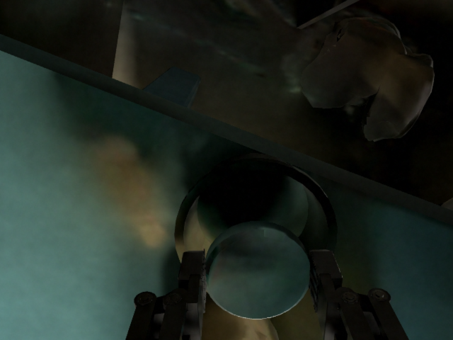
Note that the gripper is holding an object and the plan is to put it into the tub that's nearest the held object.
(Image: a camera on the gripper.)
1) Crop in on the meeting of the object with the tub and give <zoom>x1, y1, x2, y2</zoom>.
<zoom>110, 90, 360, 340</zoom>
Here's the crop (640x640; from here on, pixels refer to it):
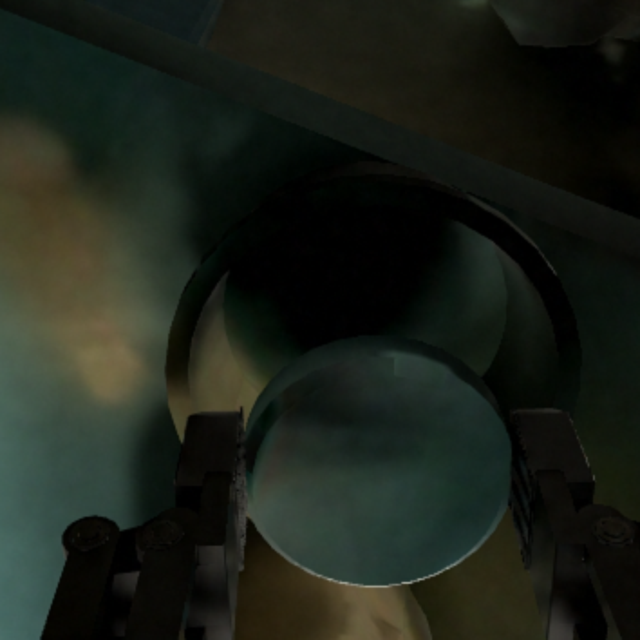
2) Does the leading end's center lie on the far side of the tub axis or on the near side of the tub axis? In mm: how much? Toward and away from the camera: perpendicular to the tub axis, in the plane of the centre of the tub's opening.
Far side, 7.7 mm
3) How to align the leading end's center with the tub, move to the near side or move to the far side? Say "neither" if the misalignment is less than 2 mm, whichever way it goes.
Near side
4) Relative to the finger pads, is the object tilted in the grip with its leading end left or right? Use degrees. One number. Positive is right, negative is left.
0
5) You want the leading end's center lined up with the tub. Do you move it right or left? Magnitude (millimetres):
Right, 1.1 mm
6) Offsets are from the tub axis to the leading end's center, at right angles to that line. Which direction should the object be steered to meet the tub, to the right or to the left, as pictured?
It should be steered to the right.
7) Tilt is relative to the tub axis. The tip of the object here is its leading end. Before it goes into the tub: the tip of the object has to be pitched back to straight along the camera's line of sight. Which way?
Away from the lens
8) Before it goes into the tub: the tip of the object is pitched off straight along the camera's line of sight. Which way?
Toward the lens
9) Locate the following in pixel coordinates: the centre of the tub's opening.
(373, 379)
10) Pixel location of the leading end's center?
(374, 444)
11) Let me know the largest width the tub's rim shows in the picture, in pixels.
369 px
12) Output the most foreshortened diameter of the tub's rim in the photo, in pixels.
326 px
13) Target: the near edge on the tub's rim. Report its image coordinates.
(354, 206)
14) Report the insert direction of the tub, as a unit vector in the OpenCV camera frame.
[0.01, -0.34, 0.94]
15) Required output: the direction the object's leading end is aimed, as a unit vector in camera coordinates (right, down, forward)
[0.01, -0.37, 0.93]
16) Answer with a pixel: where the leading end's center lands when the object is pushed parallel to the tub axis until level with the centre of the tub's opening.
(371, 418)
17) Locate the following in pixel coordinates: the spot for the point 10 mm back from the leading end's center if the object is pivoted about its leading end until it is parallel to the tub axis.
(377, 479)
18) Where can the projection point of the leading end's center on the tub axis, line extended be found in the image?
(376, 404)
